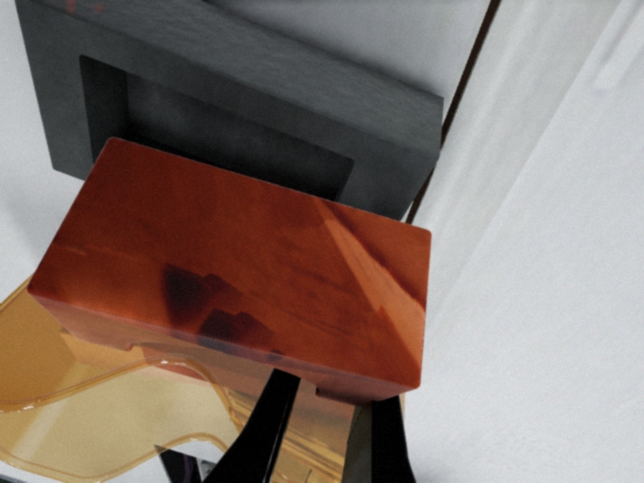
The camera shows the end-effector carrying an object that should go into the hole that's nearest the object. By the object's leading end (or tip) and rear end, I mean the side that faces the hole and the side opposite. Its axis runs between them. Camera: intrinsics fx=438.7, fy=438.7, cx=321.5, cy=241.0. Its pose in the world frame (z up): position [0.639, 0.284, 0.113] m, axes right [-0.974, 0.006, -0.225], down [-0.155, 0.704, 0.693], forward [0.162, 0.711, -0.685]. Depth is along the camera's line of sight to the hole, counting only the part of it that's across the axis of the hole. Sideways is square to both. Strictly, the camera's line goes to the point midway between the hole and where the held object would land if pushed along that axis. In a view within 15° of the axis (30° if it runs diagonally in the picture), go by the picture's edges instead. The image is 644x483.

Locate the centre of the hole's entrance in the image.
[212, 163]
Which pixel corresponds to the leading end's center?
[268, 222]
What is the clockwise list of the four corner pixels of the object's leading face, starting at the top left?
[108, 133], [434, 229], [378, 284], [133, 216]
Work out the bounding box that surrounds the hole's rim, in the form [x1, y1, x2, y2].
[78, 52, 356, 250]
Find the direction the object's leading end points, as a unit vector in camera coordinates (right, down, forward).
[0.18, -0.86, 0.47]
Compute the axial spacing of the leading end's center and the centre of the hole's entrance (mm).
14.2 mm
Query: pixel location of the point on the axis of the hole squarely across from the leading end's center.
[185, 202]
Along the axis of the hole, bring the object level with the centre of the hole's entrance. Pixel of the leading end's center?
[287, 181]
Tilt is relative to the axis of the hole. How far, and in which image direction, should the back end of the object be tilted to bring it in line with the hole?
9° to the left
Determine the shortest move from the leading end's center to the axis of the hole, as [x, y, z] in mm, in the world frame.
[17.9, -2.1, 0.0]
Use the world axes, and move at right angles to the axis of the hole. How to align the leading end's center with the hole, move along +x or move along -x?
+x
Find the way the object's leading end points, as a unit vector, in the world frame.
[0.03, -0.27, -0.96]
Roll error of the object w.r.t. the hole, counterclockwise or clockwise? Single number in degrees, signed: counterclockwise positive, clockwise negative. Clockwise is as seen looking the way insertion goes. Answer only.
-1
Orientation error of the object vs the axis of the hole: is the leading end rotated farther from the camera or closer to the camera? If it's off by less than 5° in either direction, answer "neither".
Closer
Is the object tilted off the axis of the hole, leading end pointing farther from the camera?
No
